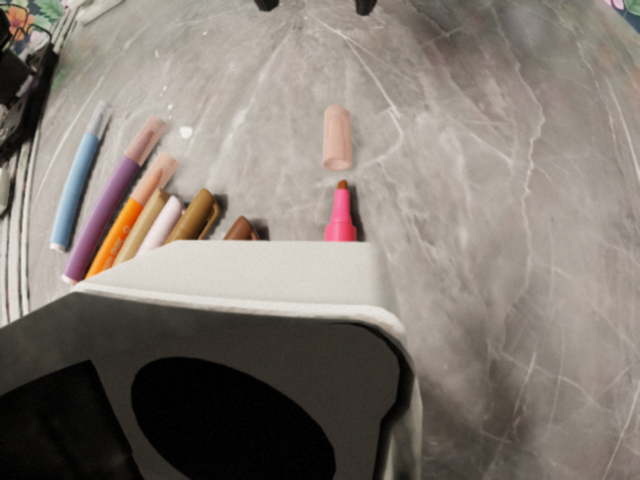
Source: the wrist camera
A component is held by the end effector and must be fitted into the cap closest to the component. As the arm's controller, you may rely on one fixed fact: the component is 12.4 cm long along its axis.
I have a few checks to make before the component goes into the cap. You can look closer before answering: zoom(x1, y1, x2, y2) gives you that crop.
zoom(290, 150, 390, 250)
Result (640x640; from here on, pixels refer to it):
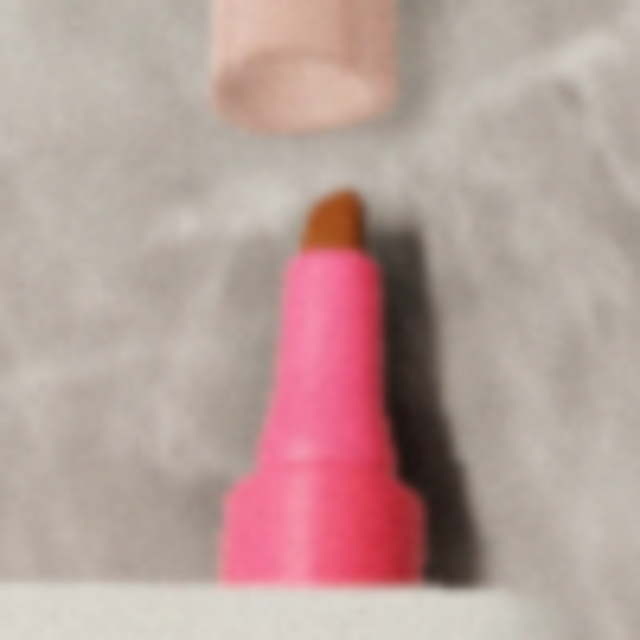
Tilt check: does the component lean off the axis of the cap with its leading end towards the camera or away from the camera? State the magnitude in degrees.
away, 1°
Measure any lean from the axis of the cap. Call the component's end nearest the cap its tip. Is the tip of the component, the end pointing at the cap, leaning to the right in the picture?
Yes
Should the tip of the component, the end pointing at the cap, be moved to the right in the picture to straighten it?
No
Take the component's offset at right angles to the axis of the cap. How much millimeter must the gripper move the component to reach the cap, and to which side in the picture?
4 mm to the left
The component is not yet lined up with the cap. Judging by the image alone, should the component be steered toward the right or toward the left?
Toward the left
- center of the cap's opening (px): [297, 93]
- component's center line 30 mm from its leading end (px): [328, 540]
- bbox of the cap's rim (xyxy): [233, 61, 361, 123]
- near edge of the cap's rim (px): [296, 61]
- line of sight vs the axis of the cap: 61°
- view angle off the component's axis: 62°
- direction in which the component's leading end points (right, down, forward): [0.06, -0.96, 0.28]
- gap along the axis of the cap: 9 mm
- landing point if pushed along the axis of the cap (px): [341, 95]
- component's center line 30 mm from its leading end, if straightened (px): [340, 542]
